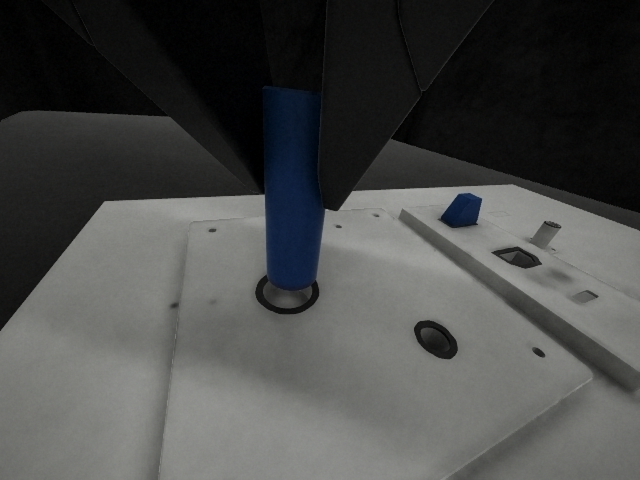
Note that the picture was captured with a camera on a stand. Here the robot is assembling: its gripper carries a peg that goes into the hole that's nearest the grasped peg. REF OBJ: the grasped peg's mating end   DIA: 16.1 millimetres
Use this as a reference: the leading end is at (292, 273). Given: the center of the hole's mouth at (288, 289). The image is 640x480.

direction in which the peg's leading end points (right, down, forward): [-0.11, 0.84, 0.53]
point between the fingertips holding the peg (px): (294, 192)
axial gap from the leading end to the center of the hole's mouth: 9.0 mm
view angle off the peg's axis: 49°
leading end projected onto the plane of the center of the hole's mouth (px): (290, 293)
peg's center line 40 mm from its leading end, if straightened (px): (301, 141)
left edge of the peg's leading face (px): (266, 272)
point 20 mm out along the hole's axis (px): (290, 241)

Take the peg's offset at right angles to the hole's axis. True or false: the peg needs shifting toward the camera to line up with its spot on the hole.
False

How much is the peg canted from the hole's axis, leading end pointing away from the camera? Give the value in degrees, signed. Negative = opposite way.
-1

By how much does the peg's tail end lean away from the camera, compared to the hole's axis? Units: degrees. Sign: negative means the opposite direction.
1
